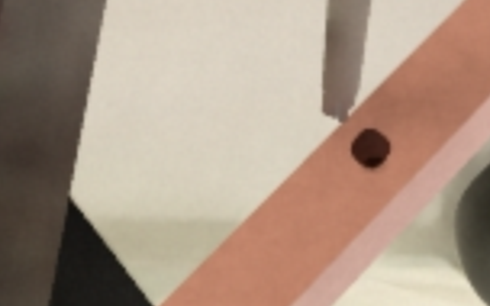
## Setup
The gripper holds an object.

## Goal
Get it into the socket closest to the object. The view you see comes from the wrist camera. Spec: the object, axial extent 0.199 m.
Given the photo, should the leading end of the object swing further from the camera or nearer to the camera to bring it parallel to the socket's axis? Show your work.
Leading end at (337, 116)
30 mm back along its center line: (344, 54)
If it were straight, that would be at (322, 48)
The difference has a component of 9.9 px nearer to the camera
At about 6.68 px/mm, that's 9.9 / 6.68 = 1.5 mm
Its back end leans asin(1.5 / 30) = 3° that way, so its leading end points further from the camera
Answer: Nearer
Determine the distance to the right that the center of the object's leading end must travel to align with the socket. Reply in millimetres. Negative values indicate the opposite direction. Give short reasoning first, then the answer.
Leading end at (337, 116), socket at (370, 148)
Gap along the axis ≈ 6.3 mm
Pushed straight in, it lands at (340, 128)
Its miss has a component of 25.5 px to the left
Scale that way ≈ 6.07 px/mm
Offset = 25.5 / 6.07 = 4.2 mm
Answer: 4.2
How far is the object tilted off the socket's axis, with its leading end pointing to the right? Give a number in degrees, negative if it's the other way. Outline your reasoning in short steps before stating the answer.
Leading end at (337, 116)
30 mm back along its center line: (344, 54)
If it were straight, that would be at (322, 48)
The difference has a component of 20.2 px to the right
At about 6.92 px/mm, that's 20.2 / 6.92 = 2.9 mm
Its back end leans asin(2.9 / 30) = 6° that way, so its leading end points to the left
Answer: -6
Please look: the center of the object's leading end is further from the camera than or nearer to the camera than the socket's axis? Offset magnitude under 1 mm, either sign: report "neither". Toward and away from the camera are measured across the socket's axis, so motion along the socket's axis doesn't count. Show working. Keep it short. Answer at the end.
Leading end at (337, 116), socket at (370, 148)
Gap along the axis ≈ 6.3 mm
Pushed straight in, it lands at (340, 128)
Its miss has a component of 25.9 px further from the camera
Scale that way ≈ 6.08 px/mm
Offset = 25.9 / 6.08 = 4.3 mm
Answer: Further
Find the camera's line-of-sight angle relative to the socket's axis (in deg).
17
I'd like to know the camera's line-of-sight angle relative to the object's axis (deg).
17
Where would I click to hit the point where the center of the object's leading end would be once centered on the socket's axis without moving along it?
(368, 136)
